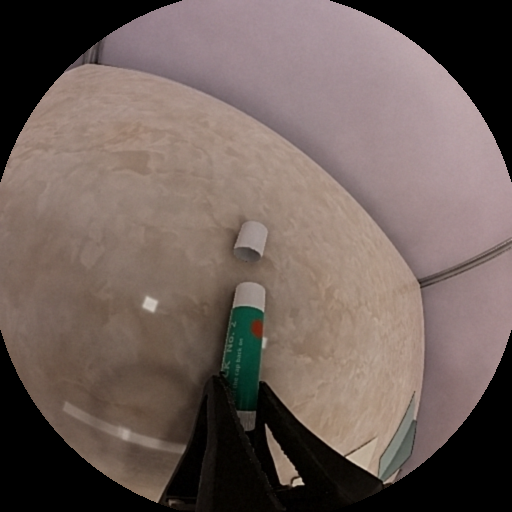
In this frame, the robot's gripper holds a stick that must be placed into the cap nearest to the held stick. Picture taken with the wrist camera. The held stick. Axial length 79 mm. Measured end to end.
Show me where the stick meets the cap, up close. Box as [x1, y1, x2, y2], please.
[180, 210, 410, 440]
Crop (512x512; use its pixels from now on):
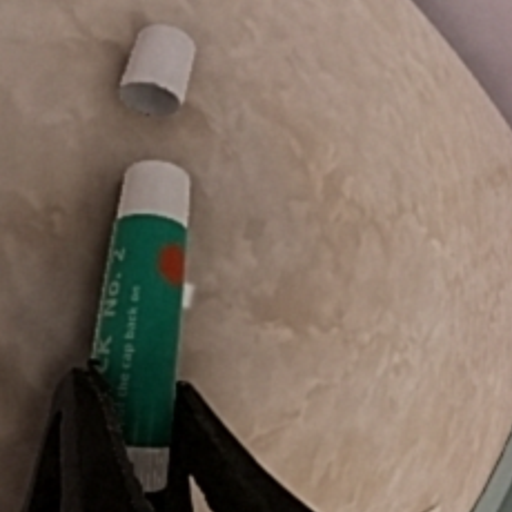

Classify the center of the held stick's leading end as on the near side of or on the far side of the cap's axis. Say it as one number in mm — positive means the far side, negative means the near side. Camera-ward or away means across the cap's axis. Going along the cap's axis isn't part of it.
2.0

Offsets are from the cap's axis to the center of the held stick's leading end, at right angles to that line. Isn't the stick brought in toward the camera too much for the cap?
No

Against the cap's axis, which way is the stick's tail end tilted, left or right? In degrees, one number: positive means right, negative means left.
5.8

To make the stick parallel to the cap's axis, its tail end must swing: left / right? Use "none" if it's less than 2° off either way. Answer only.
left

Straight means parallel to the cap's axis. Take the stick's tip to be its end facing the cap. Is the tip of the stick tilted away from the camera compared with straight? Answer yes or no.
yes

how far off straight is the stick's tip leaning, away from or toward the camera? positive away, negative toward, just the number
+12.6°
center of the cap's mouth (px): x=149, y=99
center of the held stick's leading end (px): x=157, y=178
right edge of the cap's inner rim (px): x=180, y=108
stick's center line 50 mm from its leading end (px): x=134, y=362
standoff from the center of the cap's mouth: 22.3 mm
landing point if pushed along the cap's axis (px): x=175, y=110
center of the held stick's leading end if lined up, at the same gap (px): x=129, y=168
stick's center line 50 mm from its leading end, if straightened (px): x=110, y=357
